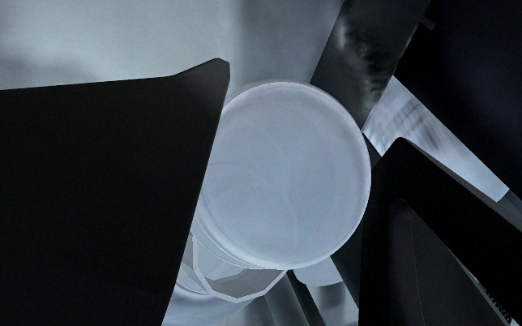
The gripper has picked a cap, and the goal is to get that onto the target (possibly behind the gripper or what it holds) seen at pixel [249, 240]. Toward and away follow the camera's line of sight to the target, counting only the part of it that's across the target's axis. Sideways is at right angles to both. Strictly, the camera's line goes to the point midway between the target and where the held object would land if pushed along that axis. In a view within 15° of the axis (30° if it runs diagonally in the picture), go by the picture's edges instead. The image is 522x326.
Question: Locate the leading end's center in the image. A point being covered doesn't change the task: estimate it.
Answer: (266, 177)
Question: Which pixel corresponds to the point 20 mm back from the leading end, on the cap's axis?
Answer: (295, 169)
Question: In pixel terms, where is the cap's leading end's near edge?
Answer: (183, 144)
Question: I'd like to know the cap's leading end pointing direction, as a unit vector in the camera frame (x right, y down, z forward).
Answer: [-0.40, 0.24, 0.89]
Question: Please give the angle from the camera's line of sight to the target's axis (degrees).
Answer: 30.8°
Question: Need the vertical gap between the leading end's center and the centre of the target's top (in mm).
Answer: 27.3 mm
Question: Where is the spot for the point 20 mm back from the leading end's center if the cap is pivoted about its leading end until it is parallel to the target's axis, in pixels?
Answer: (313, 188)
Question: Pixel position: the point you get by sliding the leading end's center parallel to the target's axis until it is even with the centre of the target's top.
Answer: (221, 166)
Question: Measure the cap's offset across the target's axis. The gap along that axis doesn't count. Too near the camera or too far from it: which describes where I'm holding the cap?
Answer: Too near the camera.
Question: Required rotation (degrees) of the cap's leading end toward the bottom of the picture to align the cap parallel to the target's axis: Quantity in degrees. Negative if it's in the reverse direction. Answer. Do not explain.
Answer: -5.8
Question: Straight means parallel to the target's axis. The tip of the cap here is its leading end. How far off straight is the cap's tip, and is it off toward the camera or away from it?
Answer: 15.5°, away from the camera
